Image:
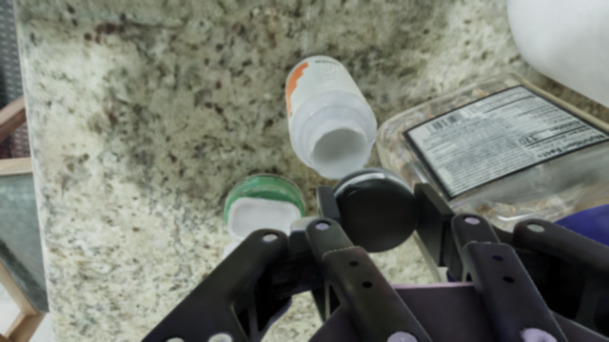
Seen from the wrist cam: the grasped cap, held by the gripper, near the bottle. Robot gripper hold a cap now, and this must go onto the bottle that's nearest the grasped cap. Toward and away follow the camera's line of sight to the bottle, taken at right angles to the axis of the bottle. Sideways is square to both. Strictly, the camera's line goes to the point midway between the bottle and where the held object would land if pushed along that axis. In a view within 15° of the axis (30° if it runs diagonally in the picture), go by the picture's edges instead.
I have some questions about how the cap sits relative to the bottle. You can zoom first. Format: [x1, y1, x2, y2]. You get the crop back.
[270, 90, 460, 280]
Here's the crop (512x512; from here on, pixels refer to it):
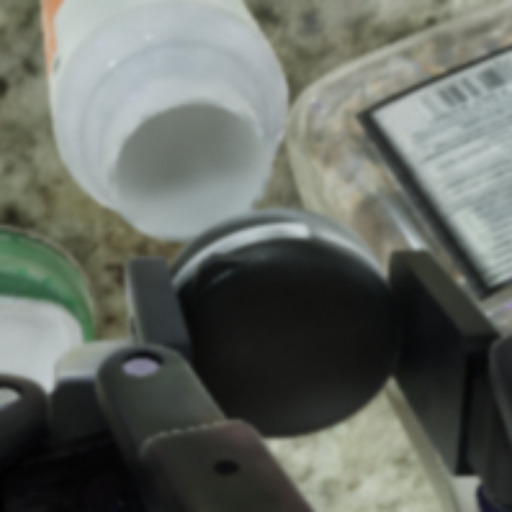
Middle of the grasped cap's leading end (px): [269, 304]
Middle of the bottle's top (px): [190, 173]
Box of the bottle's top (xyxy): [107, 97, 272, 241]
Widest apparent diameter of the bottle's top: 166 px
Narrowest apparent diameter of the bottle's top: 139 px
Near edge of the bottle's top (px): [163, 103]
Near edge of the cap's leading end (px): [237, 212]
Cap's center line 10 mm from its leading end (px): [279, 337]
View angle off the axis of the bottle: 31°
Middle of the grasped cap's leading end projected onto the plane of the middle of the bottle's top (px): [241, 230]
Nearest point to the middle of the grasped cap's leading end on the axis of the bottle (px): [213, 242]

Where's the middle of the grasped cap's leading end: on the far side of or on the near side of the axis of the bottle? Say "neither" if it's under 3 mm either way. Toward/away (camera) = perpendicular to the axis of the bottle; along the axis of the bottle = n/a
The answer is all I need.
Far side

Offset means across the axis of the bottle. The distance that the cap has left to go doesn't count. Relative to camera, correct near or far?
Near

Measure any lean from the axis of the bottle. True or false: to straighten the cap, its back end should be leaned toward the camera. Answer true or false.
false

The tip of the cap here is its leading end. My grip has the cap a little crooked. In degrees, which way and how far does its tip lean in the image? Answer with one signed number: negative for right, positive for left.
-4°
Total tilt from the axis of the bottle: 5°
